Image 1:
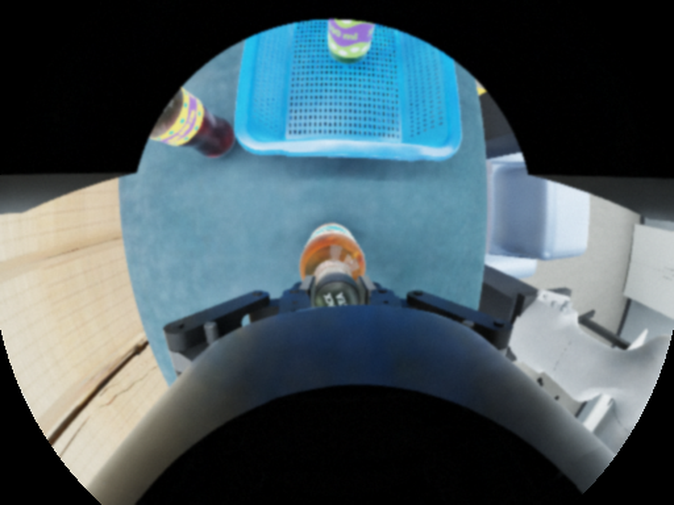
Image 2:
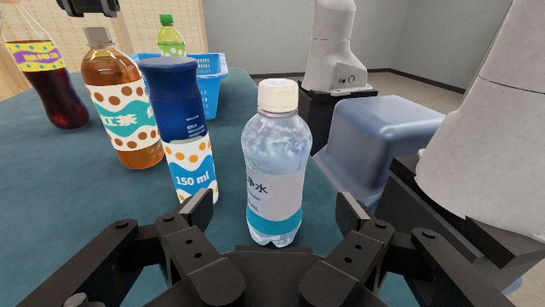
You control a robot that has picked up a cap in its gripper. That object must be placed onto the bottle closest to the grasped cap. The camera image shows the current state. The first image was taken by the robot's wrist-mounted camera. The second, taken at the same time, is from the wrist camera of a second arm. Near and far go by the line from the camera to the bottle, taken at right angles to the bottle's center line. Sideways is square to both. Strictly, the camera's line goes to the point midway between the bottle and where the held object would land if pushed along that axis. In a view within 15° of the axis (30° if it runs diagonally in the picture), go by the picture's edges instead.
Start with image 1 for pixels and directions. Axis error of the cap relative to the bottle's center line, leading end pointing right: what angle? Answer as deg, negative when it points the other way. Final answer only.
+1

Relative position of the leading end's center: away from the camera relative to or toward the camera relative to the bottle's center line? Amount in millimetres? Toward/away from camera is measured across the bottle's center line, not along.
toward, 1 mm

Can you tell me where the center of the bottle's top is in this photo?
[333, 286]

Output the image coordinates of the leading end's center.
[336, 292]

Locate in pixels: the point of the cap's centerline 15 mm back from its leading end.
[337, 301]

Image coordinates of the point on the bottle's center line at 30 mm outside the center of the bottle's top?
[333, 302]

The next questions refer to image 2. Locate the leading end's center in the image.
[92, 12]

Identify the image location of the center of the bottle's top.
[95, 27]

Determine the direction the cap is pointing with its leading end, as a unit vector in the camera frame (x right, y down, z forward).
[-0.01, 0.82, 0.57]

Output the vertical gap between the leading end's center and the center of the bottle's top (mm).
15 mm

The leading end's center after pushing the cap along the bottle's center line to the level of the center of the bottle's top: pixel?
[98, 27]

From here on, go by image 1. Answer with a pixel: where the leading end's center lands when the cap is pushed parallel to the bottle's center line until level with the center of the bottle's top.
[336, 285]
